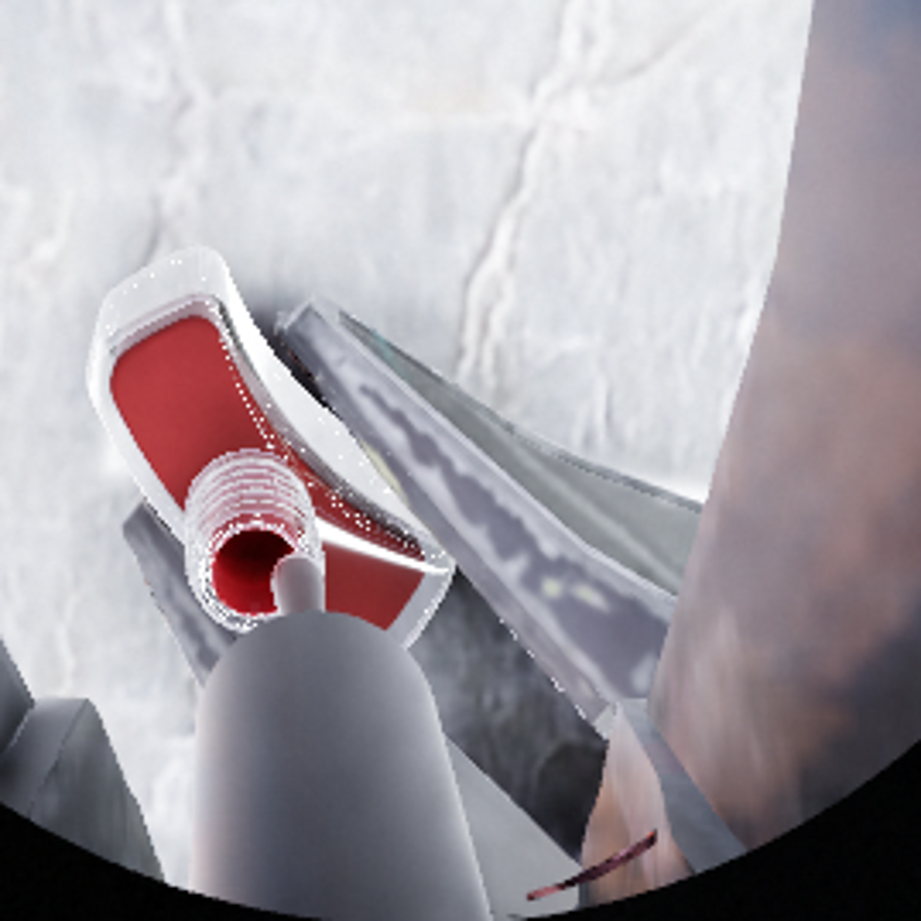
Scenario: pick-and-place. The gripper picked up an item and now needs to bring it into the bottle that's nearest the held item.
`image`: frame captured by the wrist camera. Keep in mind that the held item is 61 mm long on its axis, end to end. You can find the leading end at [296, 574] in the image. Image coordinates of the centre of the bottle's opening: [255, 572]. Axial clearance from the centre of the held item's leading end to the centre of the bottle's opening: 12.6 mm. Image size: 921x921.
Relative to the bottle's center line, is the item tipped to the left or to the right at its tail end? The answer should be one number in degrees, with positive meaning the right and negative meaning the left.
0.3

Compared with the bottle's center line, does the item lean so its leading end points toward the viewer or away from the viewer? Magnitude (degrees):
1.7 deg away

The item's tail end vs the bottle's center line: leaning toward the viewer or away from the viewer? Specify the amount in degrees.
1.7 deg toward

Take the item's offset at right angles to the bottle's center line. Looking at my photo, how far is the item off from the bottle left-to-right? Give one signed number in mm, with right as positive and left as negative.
+3.3 mm

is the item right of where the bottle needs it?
yes

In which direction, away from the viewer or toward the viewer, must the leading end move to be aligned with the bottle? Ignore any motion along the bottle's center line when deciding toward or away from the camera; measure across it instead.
away

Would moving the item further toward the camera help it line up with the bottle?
No
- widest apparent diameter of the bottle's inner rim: 87 px
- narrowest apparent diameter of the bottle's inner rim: 84 px
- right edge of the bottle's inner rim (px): [299, 569]
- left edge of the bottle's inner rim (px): [212, 574]
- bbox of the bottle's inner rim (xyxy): [212, 529, 298, 614]
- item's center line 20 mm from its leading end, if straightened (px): [308, 701]
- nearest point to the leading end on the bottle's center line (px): [258, 639]
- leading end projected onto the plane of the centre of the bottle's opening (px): [291, 512]
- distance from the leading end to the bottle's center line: 5.9 mm
